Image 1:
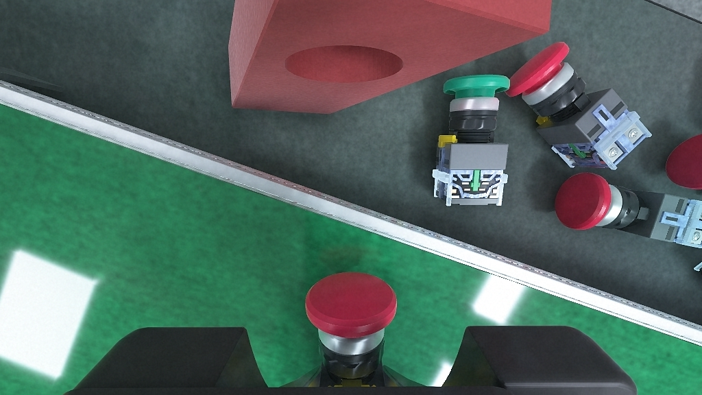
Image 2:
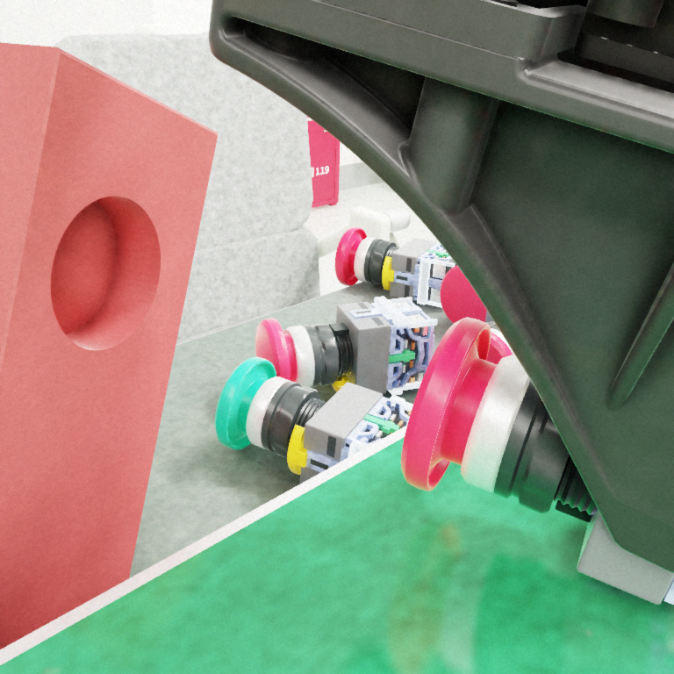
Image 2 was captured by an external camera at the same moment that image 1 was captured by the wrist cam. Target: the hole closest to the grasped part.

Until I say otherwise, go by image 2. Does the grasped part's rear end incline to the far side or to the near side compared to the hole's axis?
Far side
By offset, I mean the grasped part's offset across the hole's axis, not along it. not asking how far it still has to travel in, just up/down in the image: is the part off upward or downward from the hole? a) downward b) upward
a
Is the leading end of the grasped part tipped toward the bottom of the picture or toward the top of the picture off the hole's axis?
Up
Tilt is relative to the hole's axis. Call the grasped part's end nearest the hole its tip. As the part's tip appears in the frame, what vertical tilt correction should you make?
Tip tilted down
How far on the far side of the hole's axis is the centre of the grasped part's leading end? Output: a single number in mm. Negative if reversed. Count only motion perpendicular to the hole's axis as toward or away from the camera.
8.1
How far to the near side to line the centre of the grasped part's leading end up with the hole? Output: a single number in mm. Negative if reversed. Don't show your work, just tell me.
8.1
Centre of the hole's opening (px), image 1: (344, 67)
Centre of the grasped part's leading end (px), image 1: (350, 289)
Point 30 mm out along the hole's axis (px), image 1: (344, 155)
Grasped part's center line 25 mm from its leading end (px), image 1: (351, 338)
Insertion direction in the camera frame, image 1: [0.00, -0.99, -0.14]
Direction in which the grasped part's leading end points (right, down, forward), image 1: [-0.01, -0.97, -0.25]
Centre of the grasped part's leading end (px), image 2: (426, 395)
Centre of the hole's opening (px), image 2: (110, 274)
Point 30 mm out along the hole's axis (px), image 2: (207, 297)
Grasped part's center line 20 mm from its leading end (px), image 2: (513, 427)
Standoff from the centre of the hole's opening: 86.6 mm
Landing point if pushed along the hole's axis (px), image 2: (121, 316)
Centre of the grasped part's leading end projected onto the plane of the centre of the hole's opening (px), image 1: (349, 77)
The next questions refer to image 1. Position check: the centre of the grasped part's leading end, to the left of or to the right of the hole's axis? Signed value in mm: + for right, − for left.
2.1
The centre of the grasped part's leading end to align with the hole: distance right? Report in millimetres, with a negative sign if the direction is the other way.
-2.1
